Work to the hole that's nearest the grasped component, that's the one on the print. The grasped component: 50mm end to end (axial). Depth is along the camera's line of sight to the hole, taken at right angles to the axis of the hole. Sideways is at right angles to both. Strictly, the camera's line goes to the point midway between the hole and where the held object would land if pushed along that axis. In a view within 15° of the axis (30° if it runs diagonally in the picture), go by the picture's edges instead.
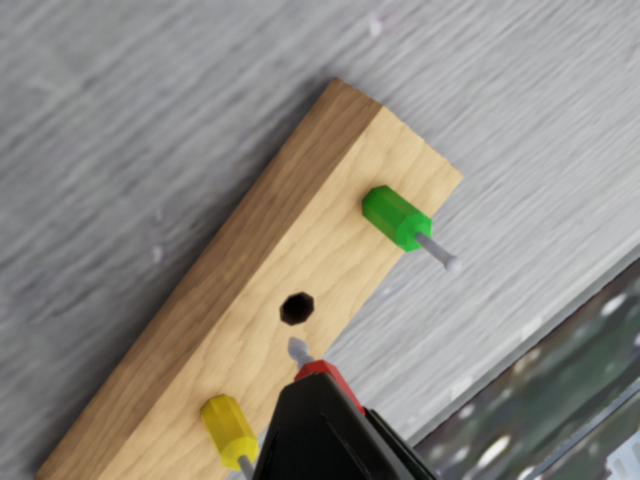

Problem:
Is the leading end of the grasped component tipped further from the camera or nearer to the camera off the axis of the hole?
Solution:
further
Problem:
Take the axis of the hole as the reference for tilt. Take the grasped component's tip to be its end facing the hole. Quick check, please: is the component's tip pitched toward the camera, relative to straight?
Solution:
No
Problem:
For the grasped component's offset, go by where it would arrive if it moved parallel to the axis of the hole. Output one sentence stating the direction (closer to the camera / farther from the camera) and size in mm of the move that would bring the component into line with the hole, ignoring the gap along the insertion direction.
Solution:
Move it 4.7 mm farther from the camera.
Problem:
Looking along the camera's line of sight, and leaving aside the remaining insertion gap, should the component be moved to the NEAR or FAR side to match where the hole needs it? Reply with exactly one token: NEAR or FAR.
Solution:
FAR
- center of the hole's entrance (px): [297, 309]
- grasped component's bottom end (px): [291, 339]
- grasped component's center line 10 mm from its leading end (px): [305, 362]
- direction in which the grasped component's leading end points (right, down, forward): [-0.31, -0.36, 0.88]
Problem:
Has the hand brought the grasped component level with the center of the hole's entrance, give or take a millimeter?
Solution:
no
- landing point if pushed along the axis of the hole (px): [270, 309]
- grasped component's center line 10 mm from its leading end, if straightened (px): [310, 365]
